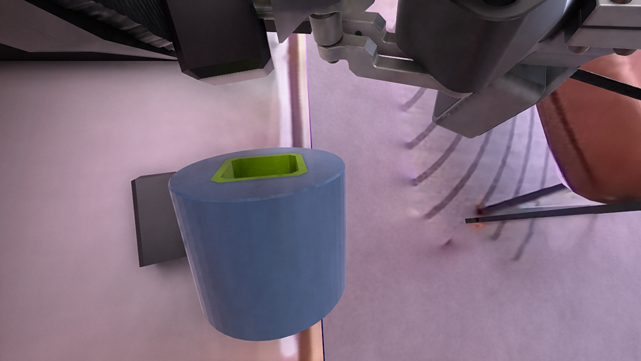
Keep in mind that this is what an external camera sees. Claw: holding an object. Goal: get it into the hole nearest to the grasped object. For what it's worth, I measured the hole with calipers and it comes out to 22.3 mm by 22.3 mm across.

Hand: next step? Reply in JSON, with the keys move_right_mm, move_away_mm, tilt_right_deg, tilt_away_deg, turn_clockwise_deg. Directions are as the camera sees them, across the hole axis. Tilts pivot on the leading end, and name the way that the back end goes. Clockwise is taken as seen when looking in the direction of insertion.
{"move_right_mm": 4.0, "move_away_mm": 3.7, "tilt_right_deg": 7, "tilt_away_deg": -5, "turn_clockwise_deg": -1}
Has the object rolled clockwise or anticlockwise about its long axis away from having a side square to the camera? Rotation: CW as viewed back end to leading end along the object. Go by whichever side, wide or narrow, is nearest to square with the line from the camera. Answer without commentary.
Clockwise
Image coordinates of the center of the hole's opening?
(262, 165)
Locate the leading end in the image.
(236, 77)
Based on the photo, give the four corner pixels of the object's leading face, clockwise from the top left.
(184, 79), (270, 64), (274, 76), (210, 87)
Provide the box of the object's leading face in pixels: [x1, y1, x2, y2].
[184, 64, 274, 87]
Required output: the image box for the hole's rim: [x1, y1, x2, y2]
[218, 154, 299, 179]
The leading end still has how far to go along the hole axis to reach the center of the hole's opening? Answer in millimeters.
25.8 mm
